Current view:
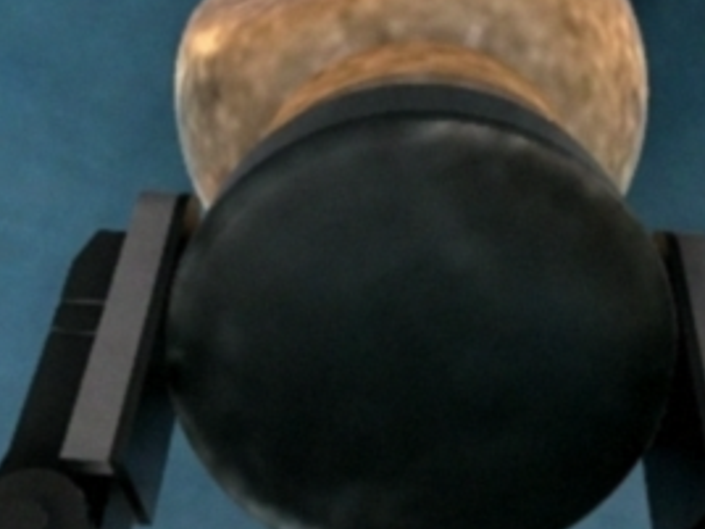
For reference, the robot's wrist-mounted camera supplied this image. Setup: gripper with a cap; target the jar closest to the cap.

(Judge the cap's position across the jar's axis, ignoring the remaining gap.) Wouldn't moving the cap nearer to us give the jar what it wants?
Yes
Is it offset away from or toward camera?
Away
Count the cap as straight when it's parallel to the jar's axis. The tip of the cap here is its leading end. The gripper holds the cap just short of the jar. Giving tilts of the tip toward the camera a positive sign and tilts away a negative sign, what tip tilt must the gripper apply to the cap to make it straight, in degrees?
+9.8°
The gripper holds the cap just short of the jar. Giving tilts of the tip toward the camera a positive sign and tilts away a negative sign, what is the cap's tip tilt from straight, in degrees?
-9.8°
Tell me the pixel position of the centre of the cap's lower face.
[417, 303]
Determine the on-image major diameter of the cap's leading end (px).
454
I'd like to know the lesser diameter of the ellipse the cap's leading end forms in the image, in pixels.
411
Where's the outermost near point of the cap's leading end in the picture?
[403, 82]
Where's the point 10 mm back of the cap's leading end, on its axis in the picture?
[419, 339]
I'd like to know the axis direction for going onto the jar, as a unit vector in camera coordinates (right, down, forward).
[-0.01, -0.43, 0.90]
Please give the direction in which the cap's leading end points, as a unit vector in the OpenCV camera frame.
[0.00, -0.27, 0.96]
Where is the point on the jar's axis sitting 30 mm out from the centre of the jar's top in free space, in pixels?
[429, 378]
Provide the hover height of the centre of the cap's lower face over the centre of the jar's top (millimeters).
9
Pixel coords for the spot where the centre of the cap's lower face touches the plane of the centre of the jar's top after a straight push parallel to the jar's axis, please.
[415, 266]
